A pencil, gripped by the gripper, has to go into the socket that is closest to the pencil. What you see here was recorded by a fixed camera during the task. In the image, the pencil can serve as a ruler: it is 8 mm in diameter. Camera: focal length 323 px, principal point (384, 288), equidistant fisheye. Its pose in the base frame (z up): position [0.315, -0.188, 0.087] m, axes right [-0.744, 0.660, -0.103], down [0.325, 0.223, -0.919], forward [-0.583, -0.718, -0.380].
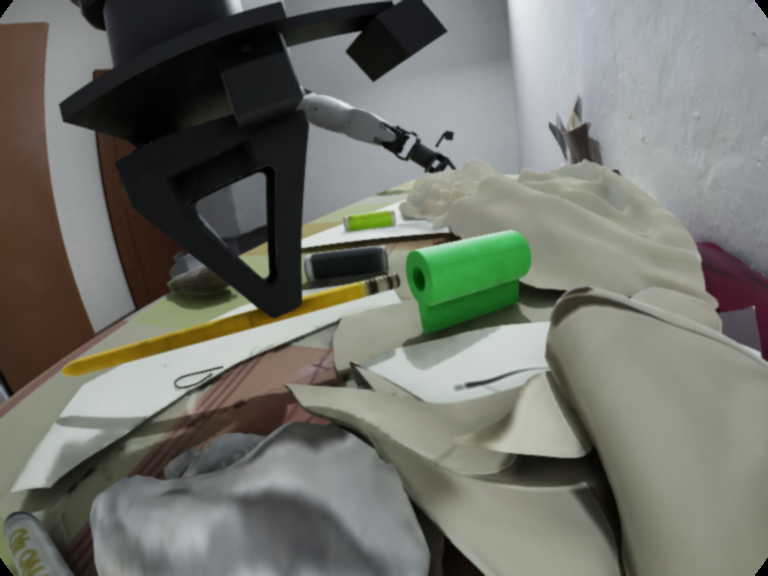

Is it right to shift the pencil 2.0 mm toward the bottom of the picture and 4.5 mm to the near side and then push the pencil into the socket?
Yes. It's already straight, so go ahead.
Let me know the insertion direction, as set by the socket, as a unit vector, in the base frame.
[-0.95, 0.32, 0.00]
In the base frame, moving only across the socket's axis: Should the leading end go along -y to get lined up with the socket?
No
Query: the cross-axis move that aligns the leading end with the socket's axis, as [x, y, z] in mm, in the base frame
[1.6, 4.7, -0.1]
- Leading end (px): (397, 279)
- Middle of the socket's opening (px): (418, 278)
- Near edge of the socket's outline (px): (424, 277)
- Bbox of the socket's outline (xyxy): [412, 266, 425, 291]
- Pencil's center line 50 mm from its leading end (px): (295, 307)
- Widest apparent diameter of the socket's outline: 26 px
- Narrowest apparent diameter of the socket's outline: 11 px
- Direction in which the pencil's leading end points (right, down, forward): [0.92, -0.25, 0.31]
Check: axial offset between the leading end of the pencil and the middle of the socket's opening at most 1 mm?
No
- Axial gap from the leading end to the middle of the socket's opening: 9.1 mm
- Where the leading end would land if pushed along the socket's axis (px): (413, 275)
